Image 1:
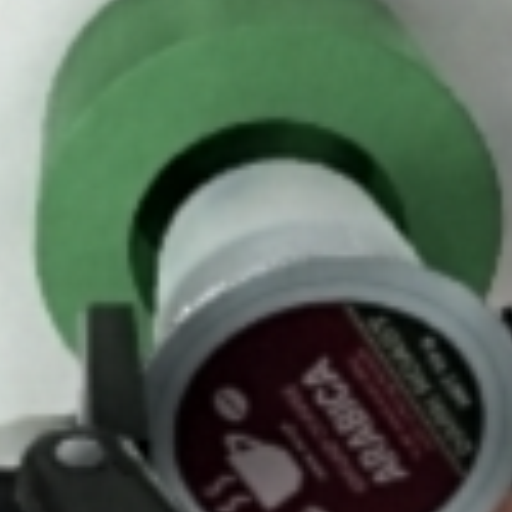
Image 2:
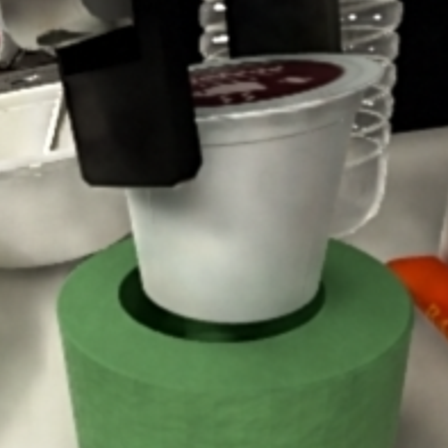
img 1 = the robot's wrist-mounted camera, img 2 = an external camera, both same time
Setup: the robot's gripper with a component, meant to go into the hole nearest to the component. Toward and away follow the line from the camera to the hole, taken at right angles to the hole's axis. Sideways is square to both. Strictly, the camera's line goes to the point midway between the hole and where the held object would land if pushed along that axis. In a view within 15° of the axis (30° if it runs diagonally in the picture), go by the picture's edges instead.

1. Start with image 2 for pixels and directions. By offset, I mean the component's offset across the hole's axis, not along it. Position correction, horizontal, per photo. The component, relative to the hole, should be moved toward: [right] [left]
Left
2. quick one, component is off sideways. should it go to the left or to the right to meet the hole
to the left
